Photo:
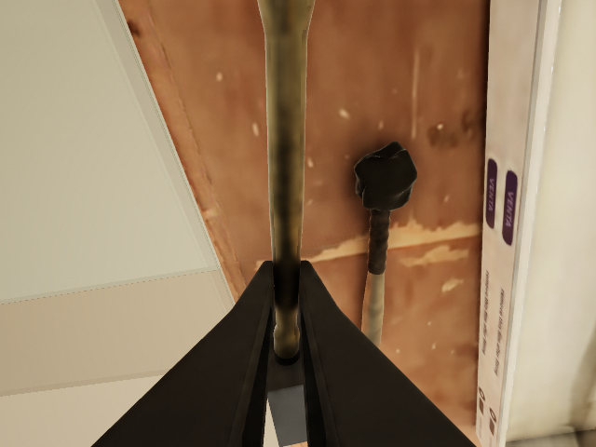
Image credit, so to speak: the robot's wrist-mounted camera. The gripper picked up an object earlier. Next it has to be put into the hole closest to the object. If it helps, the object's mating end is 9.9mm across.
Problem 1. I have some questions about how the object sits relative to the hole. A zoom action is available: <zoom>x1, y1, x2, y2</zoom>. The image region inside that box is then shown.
<zoom>220, 270, 340, 390</zoom>
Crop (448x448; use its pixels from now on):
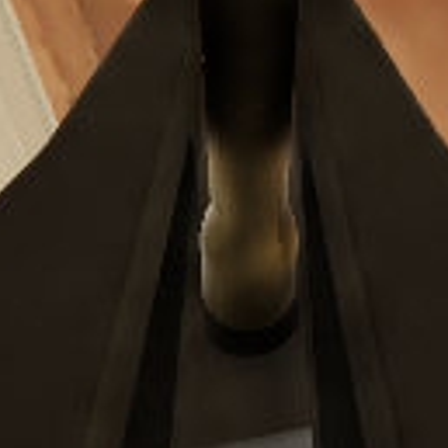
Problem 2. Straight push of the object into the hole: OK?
No. Swing the object's tail end 6° to the left and 4° away from the viewer, pivoting on its leading end. Then push it straight in.
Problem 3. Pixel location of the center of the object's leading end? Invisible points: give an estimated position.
(248, 292)
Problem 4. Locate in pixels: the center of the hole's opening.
(251, 311)
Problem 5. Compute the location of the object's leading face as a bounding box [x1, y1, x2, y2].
[202, 253, 295, 334]
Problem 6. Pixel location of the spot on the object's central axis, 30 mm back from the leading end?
(248, 91)
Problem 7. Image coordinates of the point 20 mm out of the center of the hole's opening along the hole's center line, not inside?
(229, 180)
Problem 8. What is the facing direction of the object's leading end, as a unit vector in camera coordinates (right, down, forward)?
[-0.02, 0.84, 0.54]
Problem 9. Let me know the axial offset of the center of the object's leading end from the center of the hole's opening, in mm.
2.7 mm
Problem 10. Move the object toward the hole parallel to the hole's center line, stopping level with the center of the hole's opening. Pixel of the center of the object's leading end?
(251, 308)
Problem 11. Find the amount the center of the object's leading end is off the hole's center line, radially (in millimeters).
0.4 mm
